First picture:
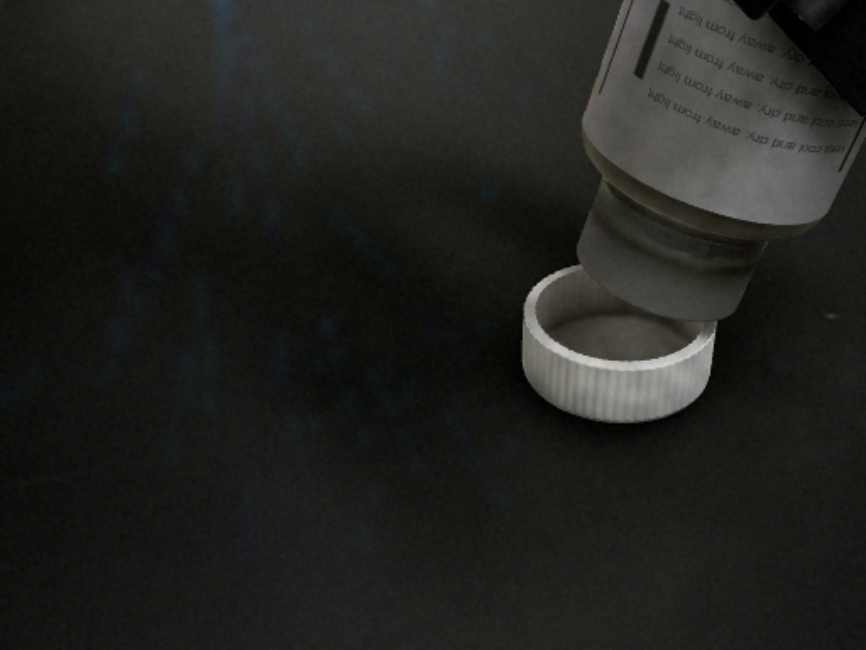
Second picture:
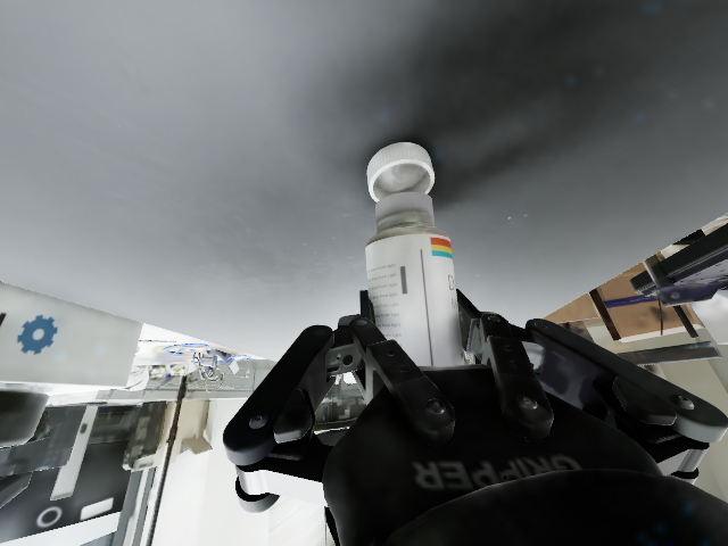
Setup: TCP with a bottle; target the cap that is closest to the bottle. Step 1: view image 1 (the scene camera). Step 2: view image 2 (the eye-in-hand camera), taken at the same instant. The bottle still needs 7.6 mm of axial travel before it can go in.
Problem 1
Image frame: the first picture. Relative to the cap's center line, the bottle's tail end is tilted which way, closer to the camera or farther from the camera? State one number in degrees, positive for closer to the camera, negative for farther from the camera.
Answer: -5
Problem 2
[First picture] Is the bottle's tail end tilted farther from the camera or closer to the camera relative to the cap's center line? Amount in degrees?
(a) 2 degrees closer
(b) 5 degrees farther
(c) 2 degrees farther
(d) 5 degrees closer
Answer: b
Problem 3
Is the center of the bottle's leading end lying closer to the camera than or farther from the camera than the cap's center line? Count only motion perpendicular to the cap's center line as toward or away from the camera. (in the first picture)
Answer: Farther
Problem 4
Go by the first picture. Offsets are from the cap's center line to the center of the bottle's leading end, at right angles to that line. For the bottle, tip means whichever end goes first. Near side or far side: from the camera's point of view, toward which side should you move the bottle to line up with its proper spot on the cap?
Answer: Near side
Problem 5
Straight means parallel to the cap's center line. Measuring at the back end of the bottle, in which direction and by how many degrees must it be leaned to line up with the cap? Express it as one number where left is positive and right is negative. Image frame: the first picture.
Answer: +15°
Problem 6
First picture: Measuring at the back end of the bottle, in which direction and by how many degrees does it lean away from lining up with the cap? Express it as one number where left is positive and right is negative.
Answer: -15°
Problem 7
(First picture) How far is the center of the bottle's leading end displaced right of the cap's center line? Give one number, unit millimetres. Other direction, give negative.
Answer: 7.1
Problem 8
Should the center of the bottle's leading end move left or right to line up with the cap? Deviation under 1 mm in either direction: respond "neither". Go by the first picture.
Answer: Left
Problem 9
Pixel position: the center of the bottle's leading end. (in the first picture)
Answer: (657,272)
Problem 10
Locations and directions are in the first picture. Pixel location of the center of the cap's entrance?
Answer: (619,311)
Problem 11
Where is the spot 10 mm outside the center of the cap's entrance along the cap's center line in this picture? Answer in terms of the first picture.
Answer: (622,270)
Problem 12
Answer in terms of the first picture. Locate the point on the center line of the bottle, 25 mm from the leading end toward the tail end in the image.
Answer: (702,165)
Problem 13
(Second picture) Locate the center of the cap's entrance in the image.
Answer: (401,186)
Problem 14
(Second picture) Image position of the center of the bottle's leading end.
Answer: (403,204)
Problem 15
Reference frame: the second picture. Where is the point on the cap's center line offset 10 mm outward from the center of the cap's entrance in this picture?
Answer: (403,199)
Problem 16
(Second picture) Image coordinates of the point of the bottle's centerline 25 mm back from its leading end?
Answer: (406,243)
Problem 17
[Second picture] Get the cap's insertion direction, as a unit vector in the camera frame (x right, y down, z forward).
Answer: [-0.08, -0.90, 0.43]
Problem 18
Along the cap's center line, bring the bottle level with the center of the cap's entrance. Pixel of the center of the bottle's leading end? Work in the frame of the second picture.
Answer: (401,195)
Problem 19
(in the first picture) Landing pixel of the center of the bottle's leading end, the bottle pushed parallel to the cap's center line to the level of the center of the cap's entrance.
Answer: (654,303)
